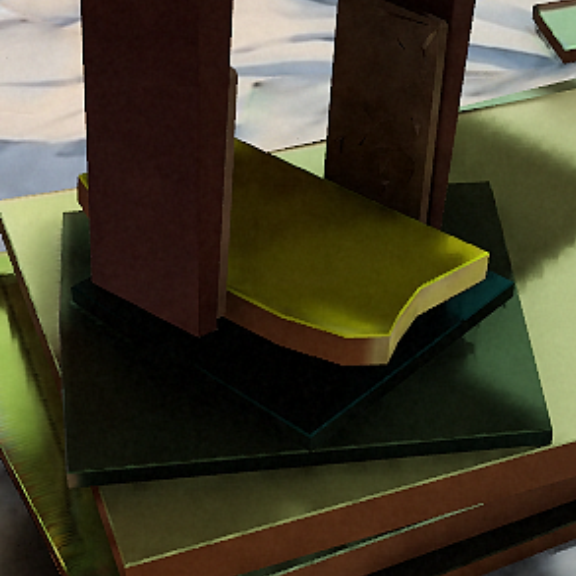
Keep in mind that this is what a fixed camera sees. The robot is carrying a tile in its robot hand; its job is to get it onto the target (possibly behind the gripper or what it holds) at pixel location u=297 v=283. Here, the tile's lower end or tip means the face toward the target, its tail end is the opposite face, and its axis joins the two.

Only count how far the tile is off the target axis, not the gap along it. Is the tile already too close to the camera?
Yes
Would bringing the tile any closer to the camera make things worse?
Yes
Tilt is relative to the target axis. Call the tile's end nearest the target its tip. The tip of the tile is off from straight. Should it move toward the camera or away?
away
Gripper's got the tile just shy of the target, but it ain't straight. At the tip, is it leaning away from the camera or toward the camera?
Toward
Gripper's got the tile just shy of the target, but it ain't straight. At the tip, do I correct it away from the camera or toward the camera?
Away
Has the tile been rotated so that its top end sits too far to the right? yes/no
yes
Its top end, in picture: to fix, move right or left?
left
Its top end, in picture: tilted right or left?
right
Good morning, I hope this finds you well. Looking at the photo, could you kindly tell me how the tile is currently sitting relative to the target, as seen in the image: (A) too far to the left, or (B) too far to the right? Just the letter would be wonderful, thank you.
A
